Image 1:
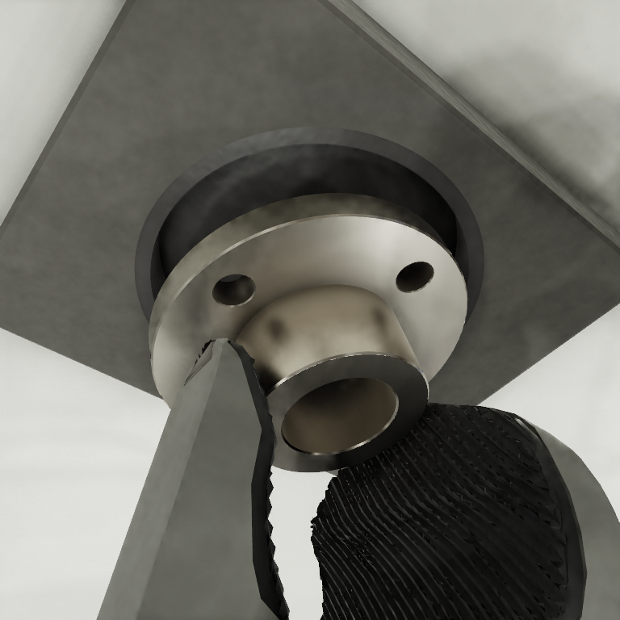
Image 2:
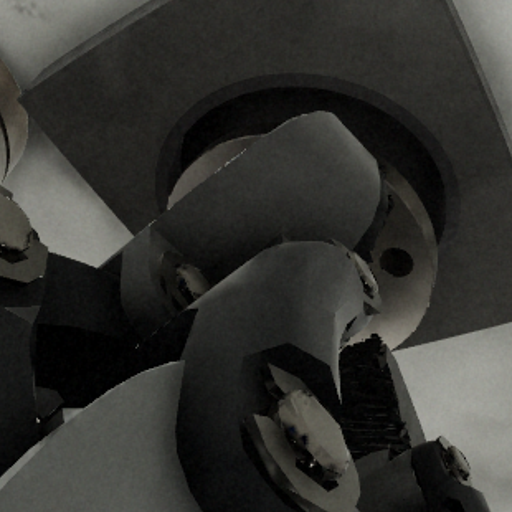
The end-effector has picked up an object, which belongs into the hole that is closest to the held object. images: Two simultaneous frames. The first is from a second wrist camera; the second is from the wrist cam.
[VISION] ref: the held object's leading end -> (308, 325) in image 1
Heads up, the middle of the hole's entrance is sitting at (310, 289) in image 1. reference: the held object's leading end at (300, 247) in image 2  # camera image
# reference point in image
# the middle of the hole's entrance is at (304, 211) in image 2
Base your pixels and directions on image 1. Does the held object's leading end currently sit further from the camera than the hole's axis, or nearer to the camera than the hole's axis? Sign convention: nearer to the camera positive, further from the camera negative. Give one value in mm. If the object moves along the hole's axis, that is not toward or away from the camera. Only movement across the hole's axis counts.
0
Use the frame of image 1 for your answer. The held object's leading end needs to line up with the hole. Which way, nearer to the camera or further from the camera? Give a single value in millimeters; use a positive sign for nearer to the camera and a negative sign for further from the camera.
0
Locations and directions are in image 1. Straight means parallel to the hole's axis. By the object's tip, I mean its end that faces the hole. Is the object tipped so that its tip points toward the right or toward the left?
Its tip points toward the left.
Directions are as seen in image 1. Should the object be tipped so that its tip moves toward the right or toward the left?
Its tip should move toward the right.
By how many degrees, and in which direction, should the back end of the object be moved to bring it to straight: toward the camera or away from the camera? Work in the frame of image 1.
3.6°, toward the camera
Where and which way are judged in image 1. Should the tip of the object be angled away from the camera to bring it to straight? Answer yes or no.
yes
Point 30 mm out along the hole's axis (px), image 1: (317, 406)
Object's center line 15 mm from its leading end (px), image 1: (329, 386)
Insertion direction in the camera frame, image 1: [-0.04, -0.65, 0.76]
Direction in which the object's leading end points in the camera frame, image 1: [-0.24, -0.67, 0.70]
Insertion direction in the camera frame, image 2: [0.13, -0.70, 0.70]
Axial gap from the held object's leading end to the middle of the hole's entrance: 11 mm
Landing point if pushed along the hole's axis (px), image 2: (307, 214)
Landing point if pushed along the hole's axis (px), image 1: (306, 288)
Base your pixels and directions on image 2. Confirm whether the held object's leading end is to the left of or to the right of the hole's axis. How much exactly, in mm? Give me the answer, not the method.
1 mm right
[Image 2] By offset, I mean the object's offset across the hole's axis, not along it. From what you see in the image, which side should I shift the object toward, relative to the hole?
The left
